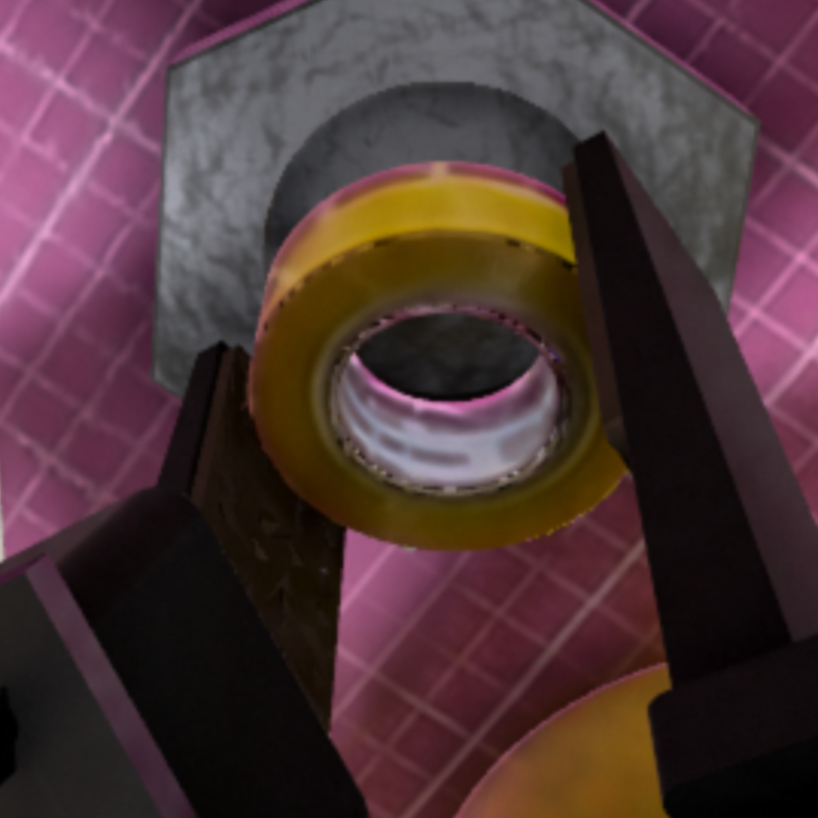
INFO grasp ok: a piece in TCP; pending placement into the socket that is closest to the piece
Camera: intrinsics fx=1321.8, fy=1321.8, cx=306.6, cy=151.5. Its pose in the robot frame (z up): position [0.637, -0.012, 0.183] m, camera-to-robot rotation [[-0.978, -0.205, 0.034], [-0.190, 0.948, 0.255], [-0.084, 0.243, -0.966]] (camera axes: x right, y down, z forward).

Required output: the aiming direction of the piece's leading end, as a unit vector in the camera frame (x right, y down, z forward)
[0.09, -0.47, 0.88]
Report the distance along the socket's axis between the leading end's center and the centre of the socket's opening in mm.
13.7 mm
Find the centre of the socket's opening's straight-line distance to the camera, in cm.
17.5 cm
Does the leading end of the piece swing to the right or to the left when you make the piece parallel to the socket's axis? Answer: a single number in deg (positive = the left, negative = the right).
1.2
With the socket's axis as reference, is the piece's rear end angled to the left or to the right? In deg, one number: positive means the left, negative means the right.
1.2
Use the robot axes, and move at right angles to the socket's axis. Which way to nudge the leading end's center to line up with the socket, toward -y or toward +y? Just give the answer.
-y
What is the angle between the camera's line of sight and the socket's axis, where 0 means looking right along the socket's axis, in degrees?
18.7
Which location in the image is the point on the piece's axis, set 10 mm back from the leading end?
(447, 372)
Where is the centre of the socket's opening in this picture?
(441, 257)
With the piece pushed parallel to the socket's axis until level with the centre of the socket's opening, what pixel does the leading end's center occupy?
(444, 283)
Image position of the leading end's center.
(446, 321)
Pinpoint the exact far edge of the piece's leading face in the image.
(453, 463)
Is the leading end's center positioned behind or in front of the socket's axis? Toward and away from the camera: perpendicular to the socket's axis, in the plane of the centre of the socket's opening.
Behind
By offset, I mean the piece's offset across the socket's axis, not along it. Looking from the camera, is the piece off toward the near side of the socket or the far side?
Far side
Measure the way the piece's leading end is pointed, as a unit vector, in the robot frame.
[0.04, -0.24, -0.97]
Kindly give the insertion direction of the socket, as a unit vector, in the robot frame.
[0.00, 0.00, -1.00]
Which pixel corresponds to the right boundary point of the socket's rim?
(625, 250)
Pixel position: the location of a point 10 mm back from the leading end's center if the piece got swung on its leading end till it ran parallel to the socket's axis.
(448, 353)
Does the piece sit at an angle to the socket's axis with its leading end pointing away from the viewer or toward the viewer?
Toward
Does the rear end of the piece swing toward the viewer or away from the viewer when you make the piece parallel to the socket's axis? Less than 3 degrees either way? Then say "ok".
Toward
